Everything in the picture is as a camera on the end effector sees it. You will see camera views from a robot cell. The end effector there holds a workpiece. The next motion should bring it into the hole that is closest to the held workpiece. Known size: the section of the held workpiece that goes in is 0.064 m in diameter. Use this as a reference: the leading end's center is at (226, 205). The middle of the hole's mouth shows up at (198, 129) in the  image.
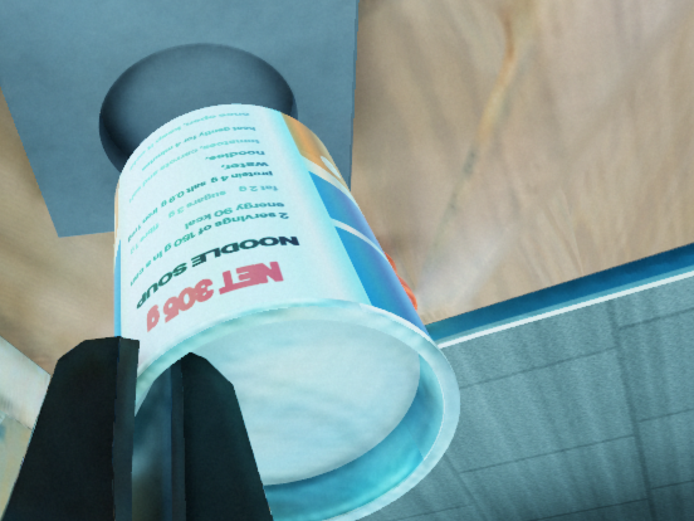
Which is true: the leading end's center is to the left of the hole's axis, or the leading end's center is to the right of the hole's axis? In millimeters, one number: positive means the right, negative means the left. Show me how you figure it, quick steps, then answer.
Leading end at (226, 205), hole at (198, 129)
Gap along the axis ≈ 36.2 mm
Pushed straight in, it lands at (217, 126)
Its miss has a component of 19.9 px to the right
Scale that way ≈ 3.07 px/mm
Offset = 19.9 / 3.07 = 6.5 mm
=> 6.5
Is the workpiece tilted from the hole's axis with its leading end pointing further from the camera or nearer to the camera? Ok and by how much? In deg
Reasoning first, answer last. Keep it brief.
Leading end at (226, 205)
50 mm back along its center line: (258, 330)
If it were straight, that would be at (243, 358)
The difference has a component of 23.1 px nearer to the camera
At about 2.49 px/mm, that's 23.1 / 2.49 = 9.3 mm
Its tail end leans asin(9.3 / 50) = 11° that way, so its leading end points further from the camera
=> further, 11°
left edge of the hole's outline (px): (100, 138)
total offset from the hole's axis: 6.5 mm
